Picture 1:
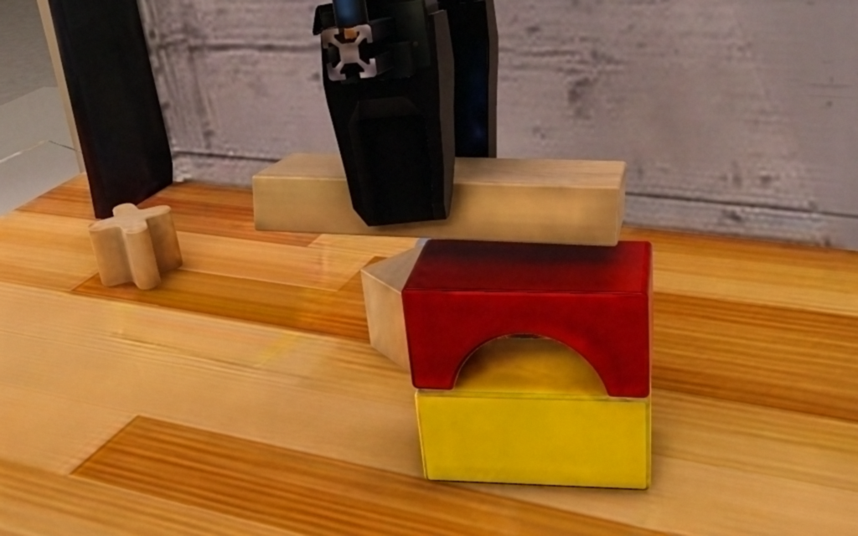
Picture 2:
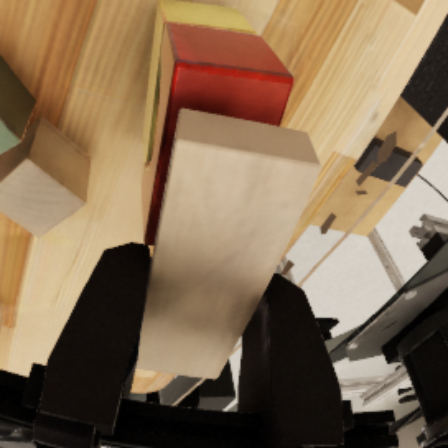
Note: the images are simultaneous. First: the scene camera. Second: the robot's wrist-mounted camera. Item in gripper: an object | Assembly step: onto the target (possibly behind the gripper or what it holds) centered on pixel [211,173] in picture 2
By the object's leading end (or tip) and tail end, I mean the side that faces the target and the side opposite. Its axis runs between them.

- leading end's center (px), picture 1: [441, 223]
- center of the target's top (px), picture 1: [529, 263]
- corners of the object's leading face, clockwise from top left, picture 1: [253, 231], [293, 203], [624, 215], [617, 247]
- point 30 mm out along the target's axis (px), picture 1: [522, 152]
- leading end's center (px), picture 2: [204, 259]
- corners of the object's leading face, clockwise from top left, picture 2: [180, 106], [308, 130], [217, 346], [137, 334]
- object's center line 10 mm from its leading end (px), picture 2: [203, 287]
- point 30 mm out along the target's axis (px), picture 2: [234, 261]
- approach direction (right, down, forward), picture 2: [-0.08, -0.57, 0.82]
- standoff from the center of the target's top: 11.5 mm
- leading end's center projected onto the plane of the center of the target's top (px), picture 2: [198, 230]
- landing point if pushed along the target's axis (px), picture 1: [445, 263]
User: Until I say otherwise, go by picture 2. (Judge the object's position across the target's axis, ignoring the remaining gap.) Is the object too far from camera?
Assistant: Yes
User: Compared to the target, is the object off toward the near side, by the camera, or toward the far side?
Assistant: Toward the far side, 20.5 mm.
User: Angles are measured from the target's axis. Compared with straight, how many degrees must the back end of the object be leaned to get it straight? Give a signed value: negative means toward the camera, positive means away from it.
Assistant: +6°
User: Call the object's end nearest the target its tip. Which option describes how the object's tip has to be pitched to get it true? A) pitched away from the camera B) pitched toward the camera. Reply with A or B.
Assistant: B
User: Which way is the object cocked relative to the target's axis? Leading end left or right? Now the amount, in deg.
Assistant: right, 9 degrees
